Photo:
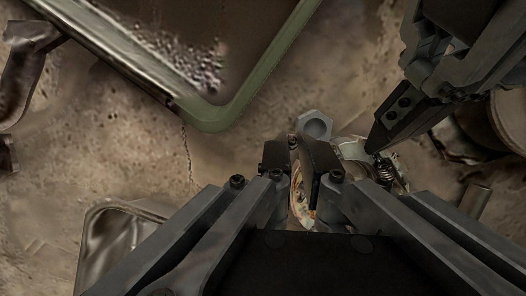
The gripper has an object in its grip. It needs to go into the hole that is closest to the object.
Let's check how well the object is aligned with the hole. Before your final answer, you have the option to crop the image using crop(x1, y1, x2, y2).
crop(240, 70, 380, 210)
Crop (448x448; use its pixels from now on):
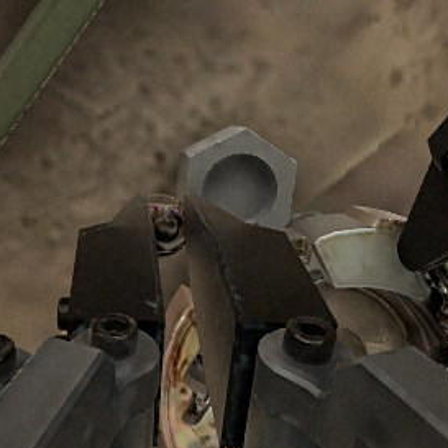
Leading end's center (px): (158, 226)
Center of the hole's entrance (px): (239, 190)
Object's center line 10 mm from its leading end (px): (166, 229)
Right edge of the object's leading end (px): (190, 226)
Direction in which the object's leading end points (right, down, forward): [-0.02, -0.12, 0.99]
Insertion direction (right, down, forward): [0.06, -0.23, 0.97]
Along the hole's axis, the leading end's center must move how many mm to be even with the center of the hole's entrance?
Can't tell exactly from nearly end-on: about 13 to 30 mm. A look from the side would help.
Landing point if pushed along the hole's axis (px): (153, 211)
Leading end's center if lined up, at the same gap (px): (257, 202)
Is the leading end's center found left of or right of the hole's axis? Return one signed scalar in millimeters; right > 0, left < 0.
-21.7
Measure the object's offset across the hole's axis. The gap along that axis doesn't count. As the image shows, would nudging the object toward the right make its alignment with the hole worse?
No
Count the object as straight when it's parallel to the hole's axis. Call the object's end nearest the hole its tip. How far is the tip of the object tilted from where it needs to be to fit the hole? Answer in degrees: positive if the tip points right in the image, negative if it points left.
-4.3°
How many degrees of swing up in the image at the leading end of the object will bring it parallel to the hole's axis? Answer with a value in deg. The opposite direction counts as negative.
6.7
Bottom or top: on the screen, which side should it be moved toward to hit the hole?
top
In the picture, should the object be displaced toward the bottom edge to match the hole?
No
